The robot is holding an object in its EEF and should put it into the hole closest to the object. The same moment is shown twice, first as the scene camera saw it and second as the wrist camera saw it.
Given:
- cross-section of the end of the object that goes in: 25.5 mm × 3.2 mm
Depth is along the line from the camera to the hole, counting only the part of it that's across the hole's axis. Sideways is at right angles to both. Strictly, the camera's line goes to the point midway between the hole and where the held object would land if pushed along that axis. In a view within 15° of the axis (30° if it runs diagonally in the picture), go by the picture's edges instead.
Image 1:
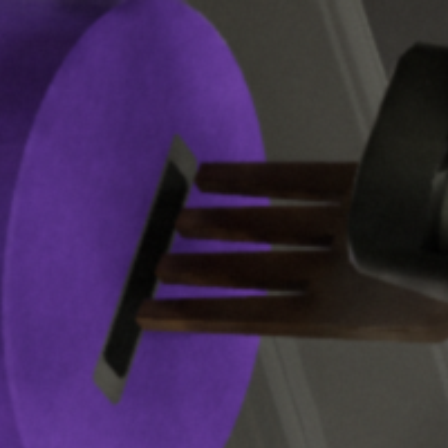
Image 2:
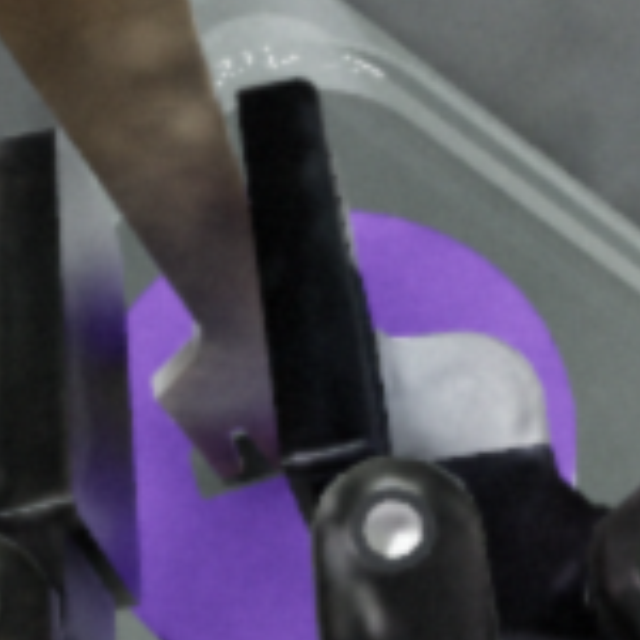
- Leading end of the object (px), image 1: (171, 245)
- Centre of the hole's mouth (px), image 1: (146, 269)
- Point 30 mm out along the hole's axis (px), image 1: (360, 288)
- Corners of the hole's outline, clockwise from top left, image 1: (170, 157), (189, 183), (122, 382), (102, 357)
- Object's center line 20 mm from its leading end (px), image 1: (307, 248)
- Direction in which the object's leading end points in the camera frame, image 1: [-0.81, -0.05, 0.59]
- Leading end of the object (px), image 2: (309, 451)
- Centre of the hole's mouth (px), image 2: (318, 434)
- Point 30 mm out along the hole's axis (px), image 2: (285, 350)
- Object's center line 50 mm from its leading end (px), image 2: (256, 344)
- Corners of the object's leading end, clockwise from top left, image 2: (217, 457), (398, 423), (402, 445), (220, 479)
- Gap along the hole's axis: 5 mm
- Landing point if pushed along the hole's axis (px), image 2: (314, 462)
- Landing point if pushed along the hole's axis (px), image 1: (139, 242)
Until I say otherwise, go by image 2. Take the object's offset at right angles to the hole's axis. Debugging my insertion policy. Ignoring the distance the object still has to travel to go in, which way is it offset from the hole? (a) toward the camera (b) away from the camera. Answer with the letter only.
a
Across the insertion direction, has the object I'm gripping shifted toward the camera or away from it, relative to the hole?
It has shifted toward the camera.
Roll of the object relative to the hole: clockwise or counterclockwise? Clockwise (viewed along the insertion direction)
Clockwise
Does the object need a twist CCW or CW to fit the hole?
It needs a 7° twist CCW.
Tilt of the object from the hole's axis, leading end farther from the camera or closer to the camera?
Farther
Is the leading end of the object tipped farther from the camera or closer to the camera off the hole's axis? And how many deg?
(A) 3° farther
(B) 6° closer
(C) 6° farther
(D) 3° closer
C
